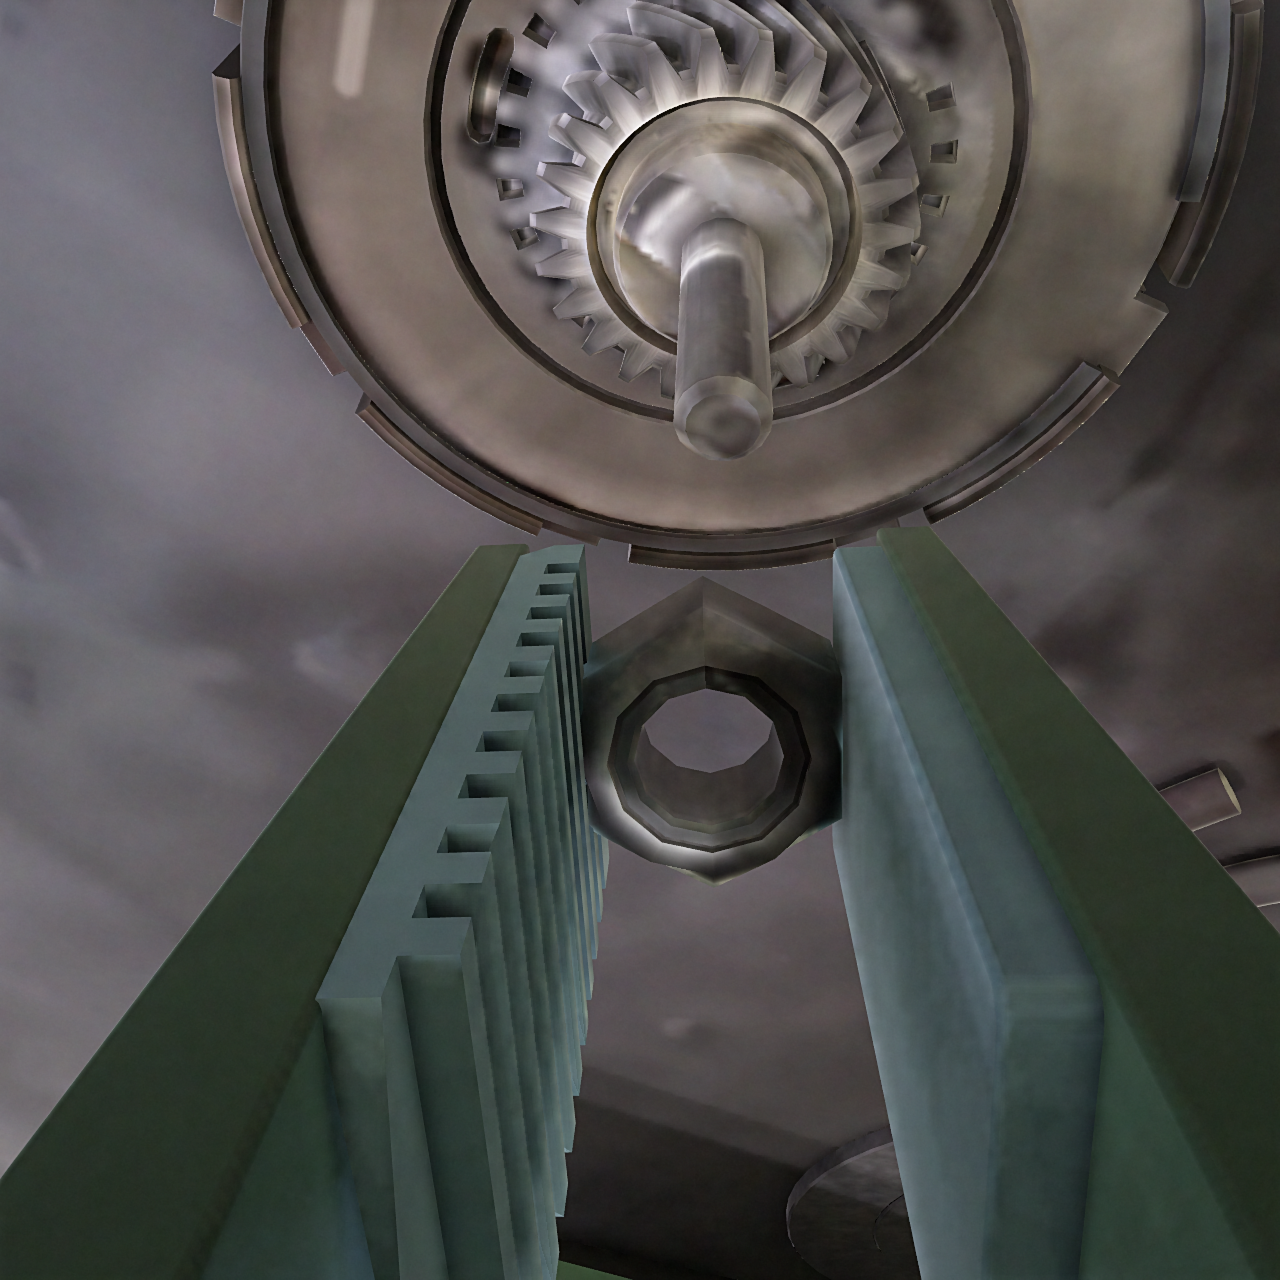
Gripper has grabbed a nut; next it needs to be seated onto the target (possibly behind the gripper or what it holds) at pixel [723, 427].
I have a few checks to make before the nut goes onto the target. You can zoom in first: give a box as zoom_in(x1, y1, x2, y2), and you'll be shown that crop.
zoom_in(410, 190, 1120, 900)
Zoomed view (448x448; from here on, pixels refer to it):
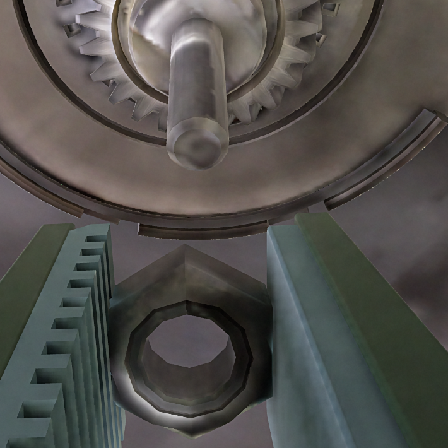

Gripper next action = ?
Tilt the nut's back end 24 deg farther from the camera, pivoting on its leading end. Shift the nut 1.1 mm right. Then push it straight on.
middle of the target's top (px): (197, 149)
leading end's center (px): (187, 328)
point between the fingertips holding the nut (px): (187, 325)
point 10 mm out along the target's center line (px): (197, 190)
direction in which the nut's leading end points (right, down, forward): [0.05, -0.32, 0.95]
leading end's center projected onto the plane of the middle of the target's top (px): (189, 149)
